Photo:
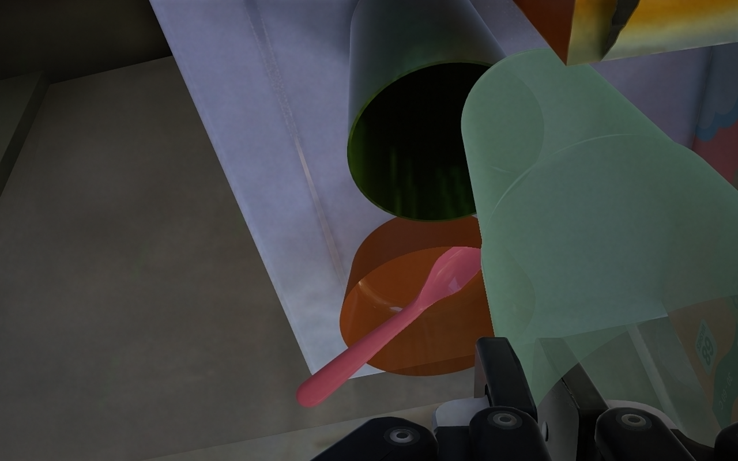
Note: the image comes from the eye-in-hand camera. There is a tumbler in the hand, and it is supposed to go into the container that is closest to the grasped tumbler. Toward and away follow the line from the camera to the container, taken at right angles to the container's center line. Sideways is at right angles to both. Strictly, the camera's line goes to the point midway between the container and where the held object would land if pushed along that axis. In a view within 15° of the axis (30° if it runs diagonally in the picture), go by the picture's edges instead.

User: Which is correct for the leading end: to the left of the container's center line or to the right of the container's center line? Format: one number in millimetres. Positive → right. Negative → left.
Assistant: +34.3
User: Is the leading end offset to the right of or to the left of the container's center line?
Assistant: right
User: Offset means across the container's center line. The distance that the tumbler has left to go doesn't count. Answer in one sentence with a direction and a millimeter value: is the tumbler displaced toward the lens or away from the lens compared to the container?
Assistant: It is displaced 4.4 mm toward the lens.
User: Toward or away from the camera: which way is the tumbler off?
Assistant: Toward the camera
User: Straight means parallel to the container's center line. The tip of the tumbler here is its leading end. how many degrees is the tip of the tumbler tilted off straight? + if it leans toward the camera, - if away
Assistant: -7°
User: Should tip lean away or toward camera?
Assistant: toward
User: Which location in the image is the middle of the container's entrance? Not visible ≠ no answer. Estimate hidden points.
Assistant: (445, 148)
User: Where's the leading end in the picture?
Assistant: (530, 114)
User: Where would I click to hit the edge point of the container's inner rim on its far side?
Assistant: (473, 212)
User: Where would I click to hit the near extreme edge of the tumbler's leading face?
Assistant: (511, 52)
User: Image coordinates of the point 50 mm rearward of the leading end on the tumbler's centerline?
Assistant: (570, 186)
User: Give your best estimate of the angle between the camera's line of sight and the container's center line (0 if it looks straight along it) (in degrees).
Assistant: 38°
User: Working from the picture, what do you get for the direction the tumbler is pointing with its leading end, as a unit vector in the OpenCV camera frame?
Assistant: [-0.07, -0.59, 0.81]
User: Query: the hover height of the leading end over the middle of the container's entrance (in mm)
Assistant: 4.6 mm
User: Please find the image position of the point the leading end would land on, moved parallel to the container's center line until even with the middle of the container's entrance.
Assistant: (527, 107)
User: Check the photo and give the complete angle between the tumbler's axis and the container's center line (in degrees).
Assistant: 7°
